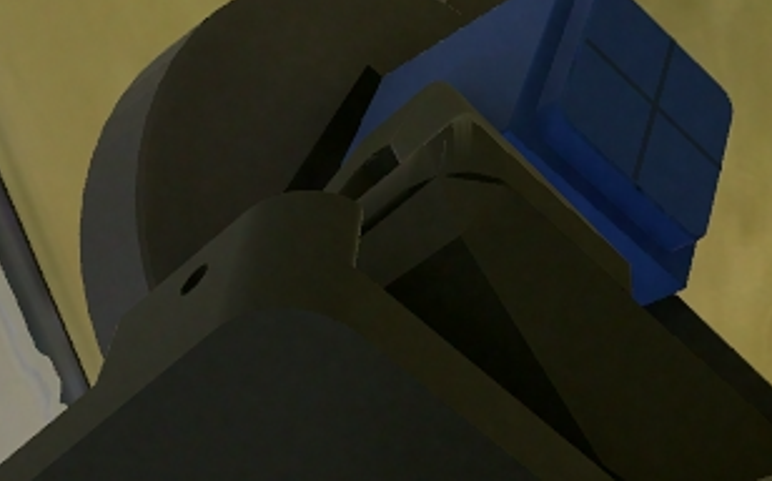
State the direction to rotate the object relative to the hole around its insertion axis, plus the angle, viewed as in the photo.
clockwise, 4°
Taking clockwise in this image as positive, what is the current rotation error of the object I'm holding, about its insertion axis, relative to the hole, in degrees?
-4°
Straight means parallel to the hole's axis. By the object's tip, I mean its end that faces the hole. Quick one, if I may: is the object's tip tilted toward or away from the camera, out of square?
Toward
